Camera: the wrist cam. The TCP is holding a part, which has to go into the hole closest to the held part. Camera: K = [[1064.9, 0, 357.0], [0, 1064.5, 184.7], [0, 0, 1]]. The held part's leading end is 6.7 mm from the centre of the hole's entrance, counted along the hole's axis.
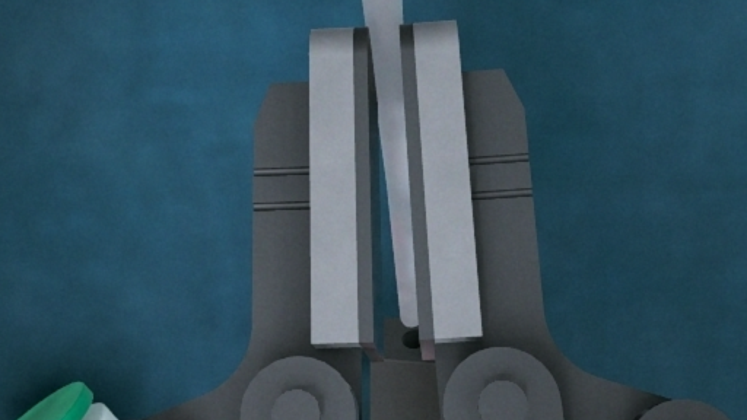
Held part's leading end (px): [411, 318]
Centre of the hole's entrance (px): [414, 339]
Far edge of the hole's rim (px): [413, 329]
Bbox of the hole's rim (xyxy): [401, 329, 426, 348]
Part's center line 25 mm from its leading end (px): [406, 270]
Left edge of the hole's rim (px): [401, 340]
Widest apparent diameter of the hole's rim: 25 px
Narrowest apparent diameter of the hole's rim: 19 px
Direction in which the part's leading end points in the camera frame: [0.08, 0.46, 0.88]
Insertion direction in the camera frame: [0.10, 0.78, 0.62]
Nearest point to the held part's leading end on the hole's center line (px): [412, 316]
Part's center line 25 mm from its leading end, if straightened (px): [402, 226]
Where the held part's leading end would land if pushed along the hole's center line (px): [413, 340]
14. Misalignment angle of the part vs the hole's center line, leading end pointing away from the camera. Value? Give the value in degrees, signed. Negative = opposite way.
24
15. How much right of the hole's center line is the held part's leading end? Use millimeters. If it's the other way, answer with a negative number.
-0.2
